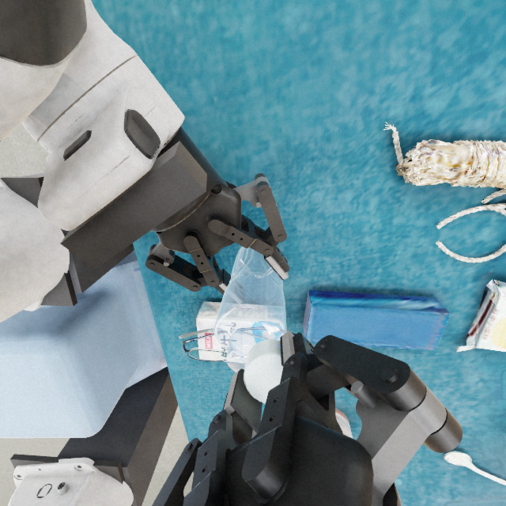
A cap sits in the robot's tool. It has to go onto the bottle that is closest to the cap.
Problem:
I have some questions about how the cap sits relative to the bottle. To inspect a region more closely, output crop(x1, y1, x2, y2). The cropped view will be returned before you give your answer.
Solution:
crop(180, 280, 360, 460)
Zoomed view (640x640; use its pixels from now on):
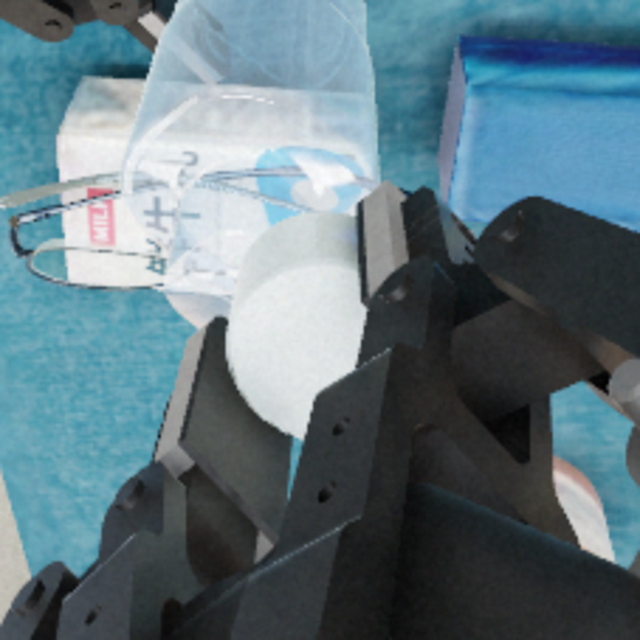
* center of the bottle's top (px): x=237, y=291
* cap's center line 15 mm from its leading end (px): x=328, y=344
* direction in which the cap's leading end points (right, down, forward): [0.08, -0.16, 0.98]
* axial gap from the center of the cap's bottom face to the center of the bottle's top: 6 mm
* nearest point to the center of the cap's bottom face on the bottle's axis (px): x=235, y=313
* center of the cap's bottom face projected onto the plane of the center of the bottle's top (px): x=329, y=276
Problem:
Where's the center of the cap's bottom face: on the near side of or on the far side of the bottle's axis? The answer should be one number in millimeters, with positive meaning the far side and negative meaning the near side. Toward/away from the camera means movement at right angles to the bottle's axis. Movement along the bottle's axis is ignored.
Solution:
-6
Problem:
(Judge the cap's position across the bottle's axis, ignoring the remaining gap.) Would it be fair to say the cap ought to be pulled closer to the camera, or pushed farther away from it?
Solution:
pushed
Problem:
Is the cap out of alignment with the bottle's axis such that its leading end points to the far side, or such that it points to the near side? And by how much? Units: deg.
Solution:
far side, 12.9°
